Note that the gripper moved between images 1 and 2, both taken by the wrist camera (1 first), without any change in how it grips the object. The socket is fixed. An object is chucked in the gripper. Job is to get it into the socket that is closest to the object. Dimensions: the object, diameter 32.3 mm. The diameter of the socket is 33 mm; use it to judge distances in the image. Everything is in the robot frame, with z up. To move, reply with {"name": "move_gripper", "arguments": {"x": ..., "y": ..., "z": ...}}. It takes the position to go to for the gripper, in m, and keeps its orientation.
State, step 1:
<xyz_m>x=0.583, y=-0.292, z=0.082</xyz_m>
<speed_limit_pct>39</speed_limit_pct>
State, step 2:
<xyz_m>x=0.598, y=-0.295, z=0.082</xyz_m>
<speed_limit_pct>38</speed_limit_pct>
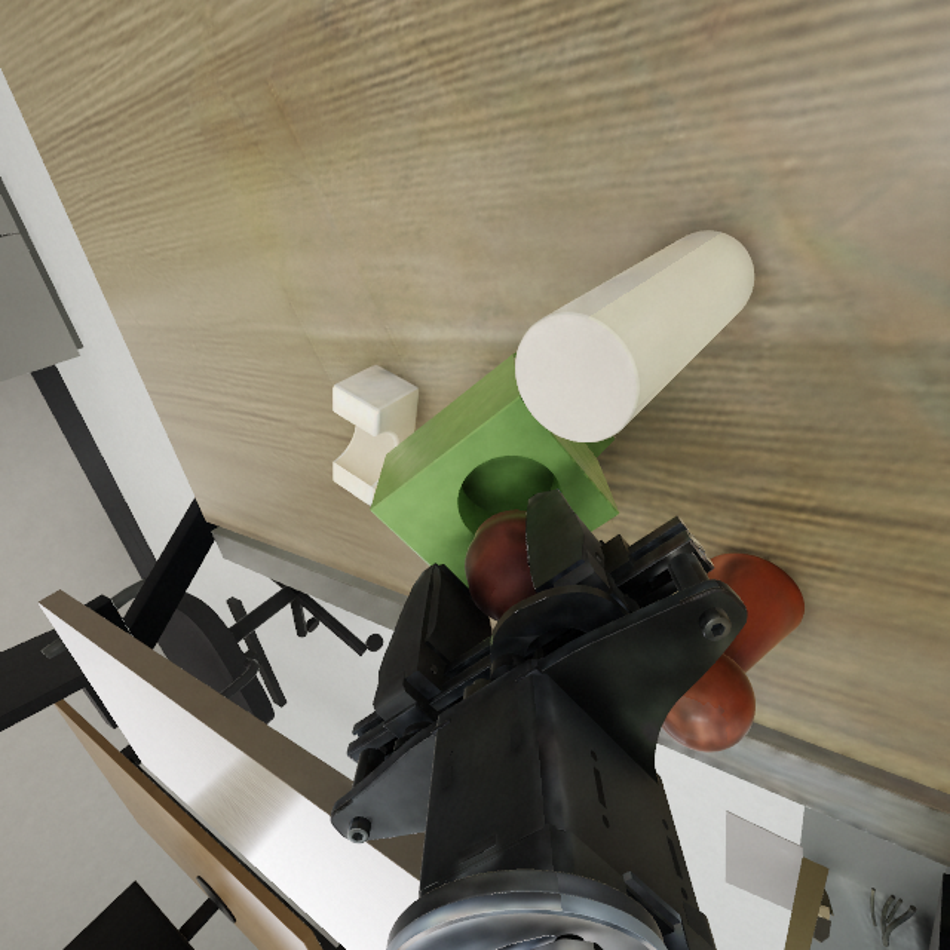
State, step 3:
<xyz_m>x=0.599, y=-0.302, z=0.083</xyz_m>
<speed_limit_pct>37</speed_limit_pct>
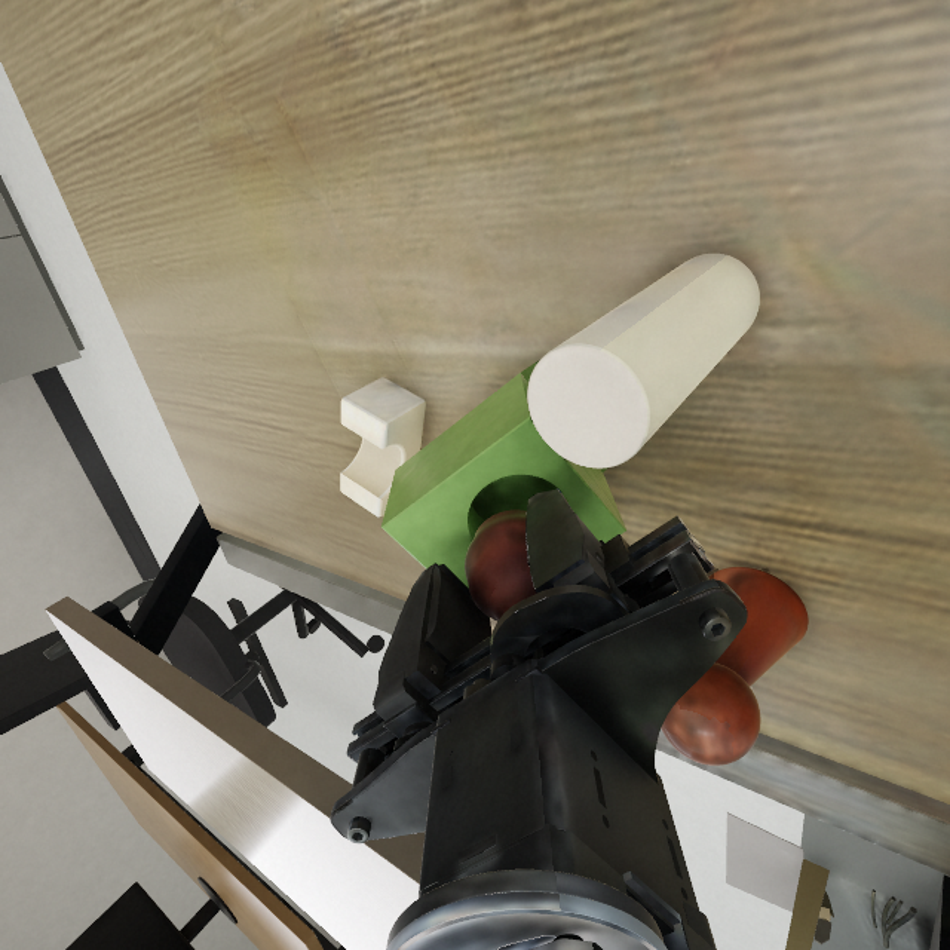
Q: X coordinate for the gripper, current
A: 0.599 m
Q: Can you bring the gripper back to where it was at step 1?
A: {"name": "move_gripper", "arguments": {"x": 0.583, "y": -0.292, "z": 0.082}}
